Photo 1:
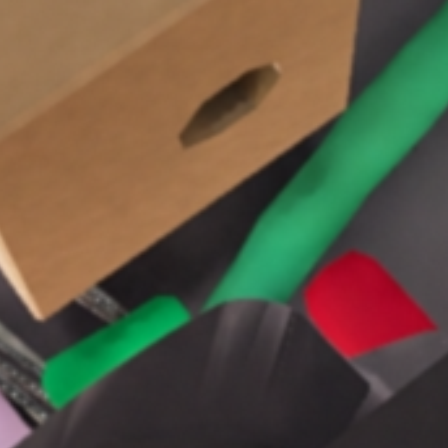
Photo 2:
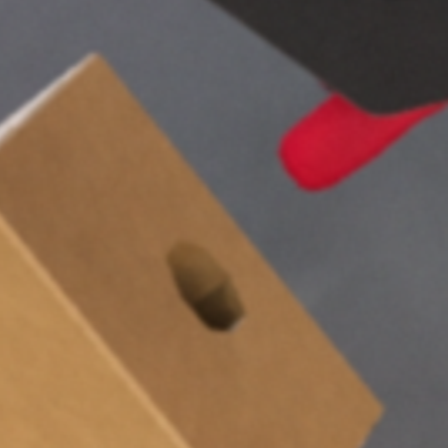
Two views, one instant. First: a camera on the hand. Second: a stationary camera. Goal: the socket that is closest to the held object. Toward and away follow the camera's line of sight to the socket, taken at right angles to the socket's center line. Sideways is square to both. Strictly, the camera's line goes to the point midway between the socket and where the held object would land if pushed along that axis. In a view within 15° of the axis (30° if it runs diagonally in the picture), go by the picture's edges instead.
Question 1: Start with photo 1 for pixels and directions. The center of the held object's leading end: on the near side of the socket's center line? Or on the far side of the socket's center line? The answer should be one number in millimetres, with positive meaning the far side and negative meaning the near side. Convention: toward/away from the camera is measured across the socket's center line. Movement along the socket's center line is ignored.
-4.4
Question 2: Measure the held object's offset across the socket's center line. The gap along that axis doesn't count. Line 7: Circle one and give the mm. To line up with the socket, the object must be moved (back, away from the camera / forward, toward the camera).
Back, away from the camera, 4.4 mm
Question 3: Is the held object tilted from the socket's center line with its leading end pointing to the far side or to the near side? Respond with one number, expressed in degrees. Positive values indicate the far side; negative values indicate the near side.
-2
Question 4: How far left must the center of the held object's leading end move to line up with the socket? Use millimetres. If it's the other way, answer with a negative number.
-1.6
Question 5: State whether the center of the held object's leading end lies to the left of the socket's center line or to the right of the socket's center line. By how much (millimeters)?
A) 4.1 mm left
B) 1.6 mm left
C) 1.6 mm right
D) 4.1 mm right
B
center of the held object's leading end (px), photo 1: [324, 266]
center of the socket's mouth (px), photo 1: [230, 105]
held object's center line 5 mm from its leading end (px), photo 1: [370, 325]
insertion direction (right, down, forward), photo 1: [-0.59, -0.77, 0.25]
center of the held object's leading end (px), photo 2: [291, 170]
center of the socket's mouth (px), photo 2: [206, 287]
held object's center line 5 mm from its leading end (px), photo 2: [338, 139]
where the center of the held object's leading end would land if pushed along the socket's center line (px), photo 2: [167, 260]
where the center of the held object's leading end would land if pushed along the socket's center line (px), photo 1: [201, 105]
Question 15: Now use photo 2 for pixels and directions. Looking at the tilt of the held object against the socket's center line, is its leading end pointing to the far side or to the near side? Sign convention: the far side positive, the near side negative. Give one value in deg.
-1
